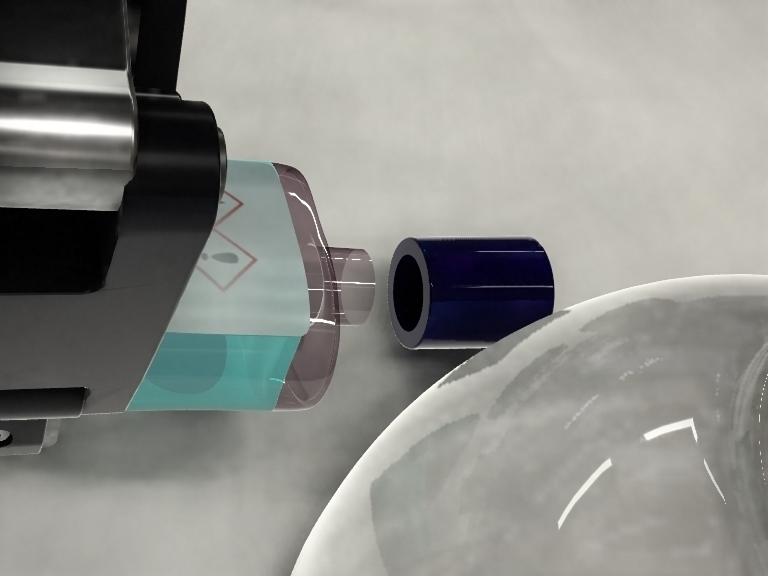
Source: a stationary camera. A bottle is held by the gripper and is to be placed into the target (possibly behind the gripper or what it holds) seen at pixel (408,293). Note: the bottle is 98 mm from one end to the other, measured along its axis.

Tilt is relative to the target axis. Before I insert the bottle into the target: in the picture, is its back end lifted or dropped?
Lifted
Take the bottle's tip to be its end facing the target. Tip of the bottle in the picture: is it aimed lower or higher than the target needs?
lower
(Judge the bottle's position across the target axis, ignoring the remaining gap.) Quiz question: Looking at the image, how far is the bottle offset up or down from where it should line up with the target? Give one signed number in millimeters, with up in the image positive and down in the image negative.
+1.3 mm
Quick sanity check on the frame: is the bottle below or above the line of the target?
Above
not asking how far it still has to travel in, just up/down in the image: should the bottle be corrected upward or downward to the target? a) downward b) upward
a
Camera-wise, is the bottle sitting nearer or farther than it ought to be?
nearer
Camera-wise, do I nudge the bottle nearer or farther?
farther
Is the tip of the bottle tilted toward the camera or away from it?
away
